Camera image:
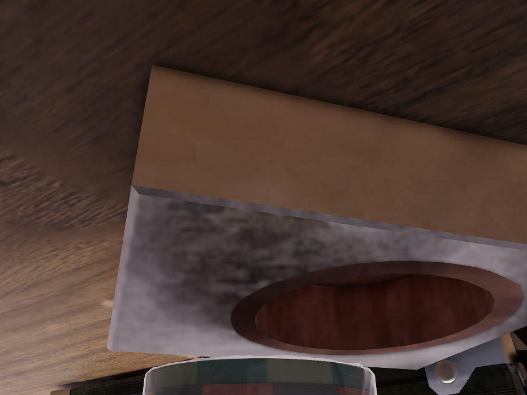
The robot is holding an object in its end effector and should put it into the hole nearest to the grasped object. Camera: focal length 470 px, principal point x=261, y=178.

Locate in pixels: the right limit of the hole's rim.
x=491, y=313

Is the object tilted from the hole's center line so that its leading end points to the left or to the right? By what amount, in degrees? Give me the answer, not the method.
1° right

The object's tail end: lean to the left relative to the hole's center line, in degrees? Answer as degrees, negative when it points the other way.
1

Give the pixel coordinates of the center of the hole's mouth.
x=370, y=319

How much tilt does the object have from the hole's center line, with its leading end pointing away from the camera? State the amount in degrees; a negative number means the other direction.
-4

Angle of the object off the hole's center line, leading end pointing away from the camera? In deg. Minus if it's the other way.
-4

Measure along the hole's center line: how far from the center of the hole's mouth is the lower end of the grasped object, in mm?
8.7 mm

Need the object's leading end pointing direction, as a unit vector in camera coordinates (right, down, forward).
[0.00, -0.86, 0.51]

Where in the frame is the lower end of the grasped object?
x=259, y=373

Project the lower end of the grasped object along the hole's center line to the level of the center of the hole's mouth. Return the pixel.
x=259, y=325

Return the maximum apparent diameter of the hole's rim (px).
239

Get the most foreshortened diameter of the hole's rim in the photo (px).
74
